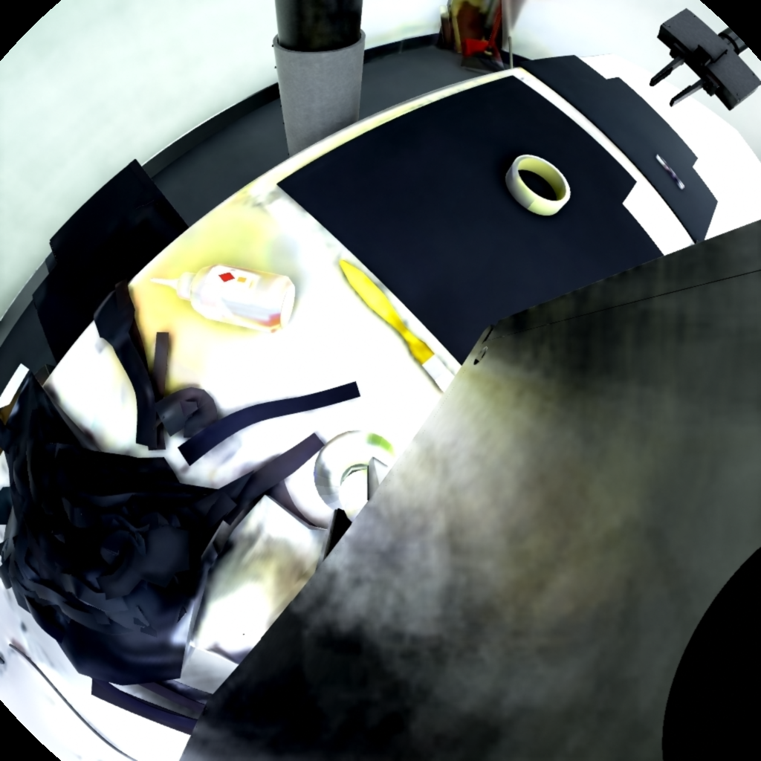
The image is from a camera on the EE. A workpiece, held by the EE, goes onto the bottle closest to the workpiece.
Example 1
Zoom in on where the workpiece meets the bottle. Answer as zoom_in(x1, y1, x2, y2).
zoom_in(320, 440, 420, 540)
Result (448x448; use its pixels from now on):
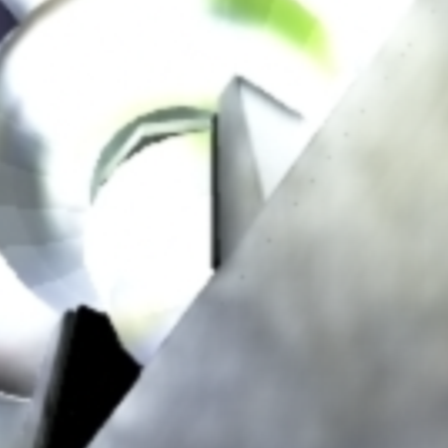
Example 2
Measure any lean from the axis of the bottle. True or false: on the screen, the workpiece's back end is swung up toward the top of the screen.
False
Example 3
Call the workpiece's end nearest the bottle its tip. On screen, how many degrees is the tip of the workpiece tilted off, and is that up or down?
20°, up
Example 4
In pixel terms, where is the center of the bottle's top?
(186, 211)
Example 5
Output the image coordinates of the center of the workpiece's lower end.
(192, 222)
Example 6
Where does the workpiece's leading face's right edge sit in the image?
(298, 210)
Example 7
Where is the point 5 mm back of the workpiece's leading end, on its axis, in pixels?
(202, 242)
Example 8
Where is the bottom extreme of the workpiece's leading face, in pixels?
(183, 312)
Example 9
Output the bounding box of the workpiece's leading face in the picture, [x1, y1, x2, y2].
[83, 126, 298, 312]
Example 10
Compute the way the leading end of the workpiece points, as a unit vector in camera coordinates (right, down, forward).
[-0.29, -0.22, 0.93]
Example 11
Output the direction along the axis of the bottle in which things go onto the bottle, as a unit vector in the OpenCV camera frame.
[-0.10, 0.14, 0.98]
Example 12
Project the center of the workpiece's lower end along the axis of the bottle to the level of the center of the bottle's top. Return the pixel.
(188, 208)
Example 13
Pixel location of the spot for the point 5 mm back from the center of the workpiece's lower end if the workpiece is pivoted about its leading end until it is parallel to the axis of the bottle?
(194, 229)
